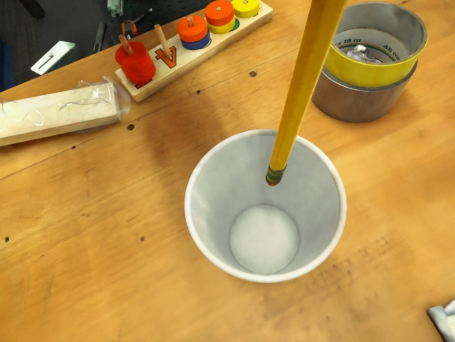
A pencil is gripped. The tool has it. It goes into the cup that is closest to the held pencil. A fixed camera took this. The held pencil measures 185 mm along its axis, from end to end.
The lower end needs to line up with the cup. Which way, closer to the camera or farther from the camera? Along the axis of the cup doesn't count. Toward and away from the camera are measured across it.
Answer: closer

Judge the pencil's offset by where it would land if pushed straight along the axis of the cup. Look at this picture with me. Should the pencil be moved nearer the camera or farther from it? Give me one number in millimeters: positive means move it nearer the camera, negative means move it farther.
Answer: +5 mm

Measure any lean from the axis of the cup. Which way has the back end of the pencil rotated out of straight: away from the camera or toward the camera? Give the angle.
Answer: Away from the camera, 1.8°

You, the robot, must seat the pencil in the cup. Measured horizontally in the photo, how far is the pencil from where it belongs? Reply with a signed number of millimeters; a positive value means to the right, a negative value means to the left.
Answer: +5 mm

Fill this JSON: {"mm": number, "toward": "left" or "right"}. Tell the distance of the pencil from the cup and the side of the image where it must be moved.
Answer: {"mm": 5, "toward": "left"}

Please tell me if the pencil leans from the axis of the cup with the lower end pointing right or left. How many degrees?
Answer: left, 6.6°

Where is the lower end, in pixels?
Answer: [272, 181]

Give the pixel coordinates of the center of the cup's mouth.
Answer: [262, 195]

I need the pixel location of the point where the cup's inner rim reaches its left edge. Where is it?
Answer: [189, 193]

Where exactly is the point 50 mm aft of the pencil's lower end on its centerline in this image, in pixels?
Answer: [291, 123]

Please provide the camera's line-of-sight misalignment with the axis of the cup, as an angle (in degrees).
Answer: 20.9°

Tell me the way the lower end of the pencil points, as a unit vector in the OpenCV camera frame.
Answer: [0.00, 0.46, 0.89]

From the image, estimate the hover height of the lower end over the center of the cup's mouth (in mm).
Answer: 8 mm

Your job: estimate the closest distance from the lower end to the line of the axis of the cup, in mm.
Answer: 7 mm
